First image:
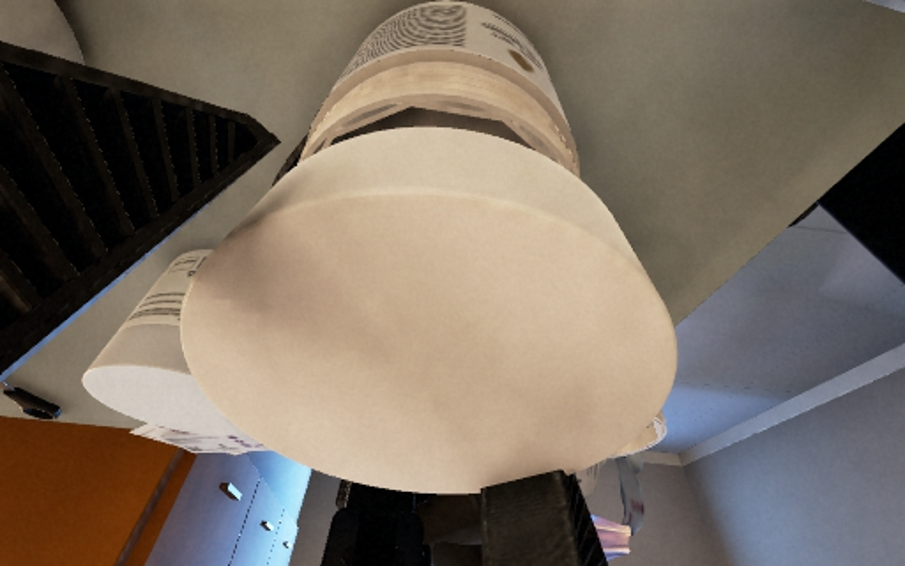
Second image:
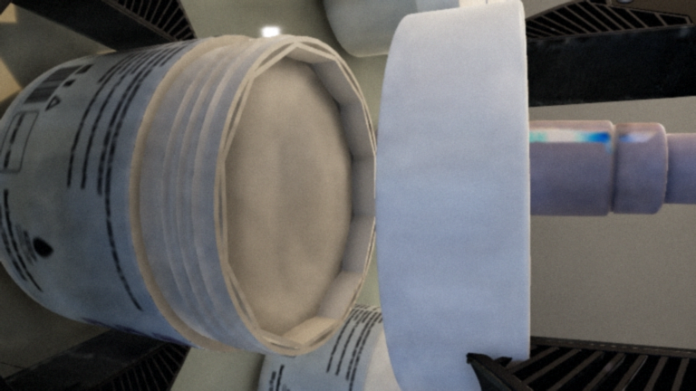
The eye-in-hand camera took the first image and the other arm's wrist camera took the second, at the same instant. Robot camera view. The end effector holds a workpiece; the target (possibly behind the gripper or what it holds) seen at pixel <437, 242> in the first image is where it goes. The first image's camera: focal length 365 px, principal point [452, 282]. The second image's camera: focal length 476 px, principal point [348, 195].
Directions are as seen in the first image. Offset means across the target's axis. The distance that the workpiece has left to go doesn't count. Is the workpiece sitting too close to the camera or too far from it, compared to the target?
Too close

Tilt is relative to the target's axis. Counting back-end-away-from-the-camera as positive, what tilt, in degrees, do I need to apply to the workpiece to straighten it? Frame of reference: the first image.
8 degrees

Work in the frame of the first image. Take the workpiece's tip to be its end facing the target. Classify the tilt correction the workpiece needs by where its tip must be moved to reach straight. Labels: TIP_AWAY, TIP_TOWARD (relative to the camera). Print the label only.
TIP_TOWARD

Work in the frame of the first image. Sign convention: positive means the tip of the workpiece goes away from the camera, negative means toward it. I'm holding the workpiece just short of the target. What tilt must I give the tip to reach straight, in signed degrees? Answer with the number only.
-8

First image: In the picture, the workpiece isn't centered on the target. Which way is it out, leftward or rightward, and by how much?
Rightward, 1.7 mm
